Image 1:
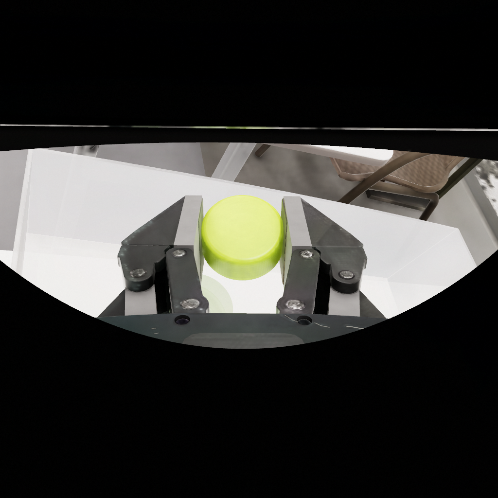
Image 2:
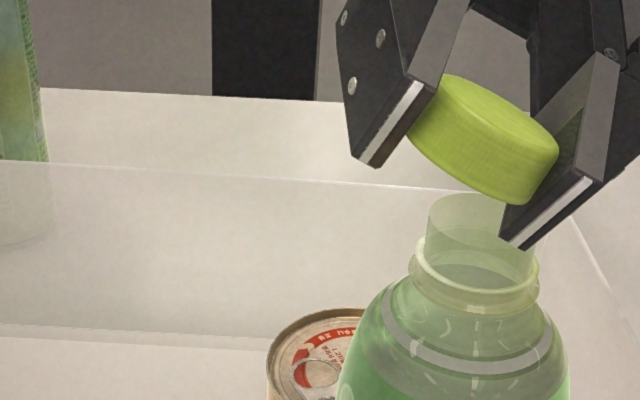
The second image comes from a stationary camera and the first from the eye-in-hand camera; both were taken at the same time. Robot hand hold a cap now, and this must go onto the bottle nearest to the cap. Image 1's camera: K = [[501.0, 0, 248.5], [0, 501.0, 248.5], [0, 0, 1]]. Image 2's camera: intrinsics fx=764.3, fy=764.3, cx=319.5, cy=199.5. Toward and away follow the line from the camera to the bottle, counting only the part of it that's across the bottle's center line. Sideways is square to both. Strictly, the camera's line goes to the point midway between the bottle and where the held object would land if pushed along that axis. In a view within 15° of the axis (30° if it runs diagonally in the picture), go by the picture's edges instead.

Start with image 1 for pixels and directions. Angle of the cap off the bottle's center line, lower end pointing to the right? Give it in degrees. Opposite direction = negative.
17
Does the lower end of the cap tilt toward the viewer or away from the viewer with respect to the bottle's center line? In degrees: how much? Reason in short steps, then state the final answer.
Lower end at (242, 244)
10 mm back along its center line: (242, 229)
If it were straight, that would be at (253, 228)
The difference has a component of 5.6 px toward the viewer
At about 1.96 px/mm, that's 5.6 / 1.96 = 2.9 mm
Its rear end leans asin(2.9 / 10) = 17° that way, so its lower end points away from the viewer
Answer: 17 degrees away
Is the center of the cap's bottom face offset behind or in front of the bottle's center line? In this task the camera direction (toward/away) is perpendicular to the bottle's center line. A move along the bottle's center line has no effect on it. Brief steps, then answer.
Image 1: lower end at (242, 244), bottle at (202, 302)
Image 2: lower end at (465, 160), bottle at (483, 219)
Let g be the gap along the axis, d the offset away from image 1's camera, and s the offset to the right in image 1
s ≈ -0.4 mm
In image 1 it looks 25.8 mm out along the axis: 0.59 g + 0.81 d = 25.8
In image 2 it looks 11.2 mm out along the axis: 0.87 g - 0.45 d + 0.18 s = 11.2
Solving: g = 21.4 mm, d = 16.3 mm
Answer: behind
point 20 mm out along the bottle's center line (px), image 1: (222, 274)
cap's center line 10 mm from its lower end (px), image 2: (492, 119)
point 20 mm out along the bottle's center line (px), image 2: (498, 141)
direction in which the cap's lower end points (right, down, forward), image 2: [-0.46, 0.79, 0.40]
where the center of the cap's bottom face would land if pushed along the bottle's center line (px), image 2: (450, 247)
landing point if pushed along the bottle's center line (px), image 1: (220, 274)
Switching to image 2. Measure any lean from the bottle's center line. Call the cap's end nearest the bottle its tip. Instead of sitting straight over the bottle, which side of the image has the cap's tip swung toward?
Left
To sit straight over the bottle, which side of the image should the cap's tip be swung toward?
Right
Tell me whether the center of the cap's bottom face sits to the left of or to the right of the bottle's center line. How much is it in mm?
6.0 mm left
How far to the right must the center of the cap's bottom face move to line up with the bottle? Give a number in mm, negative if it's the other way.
6.0
